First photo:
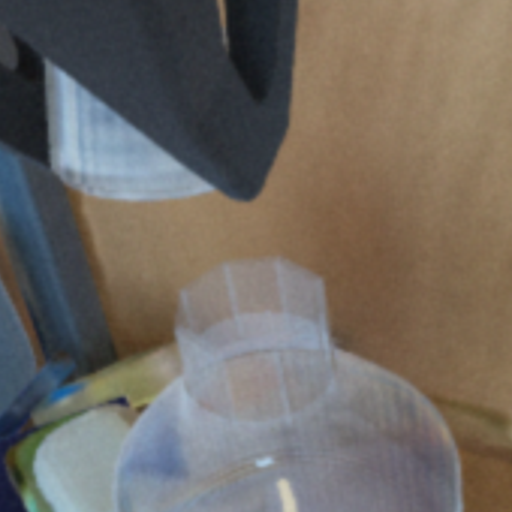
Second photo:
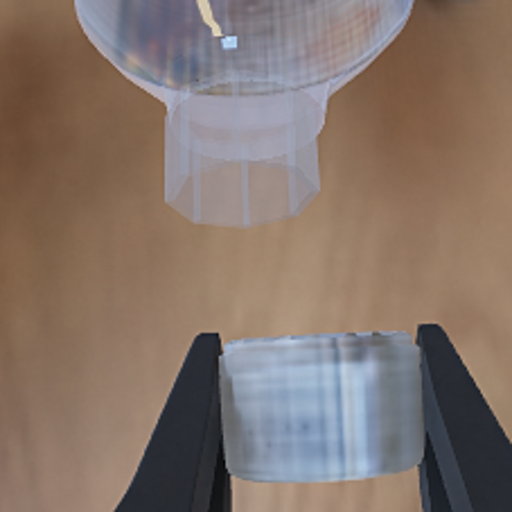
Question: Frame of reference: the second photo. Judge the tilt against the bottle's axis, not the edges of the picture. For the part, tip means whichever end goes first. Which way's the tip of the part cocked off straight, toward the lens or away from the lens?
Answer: Toward
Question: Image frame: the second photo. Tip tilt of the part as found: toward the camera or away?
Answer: As found, the tip is tilted 16° toward the camera.
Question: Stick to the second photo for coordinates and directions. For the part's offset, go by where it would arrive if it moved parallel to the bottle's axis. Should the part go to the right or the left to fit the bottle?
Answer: It should go to the left.
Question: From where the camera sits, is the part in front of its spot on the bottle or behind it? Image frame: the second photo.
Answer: in front
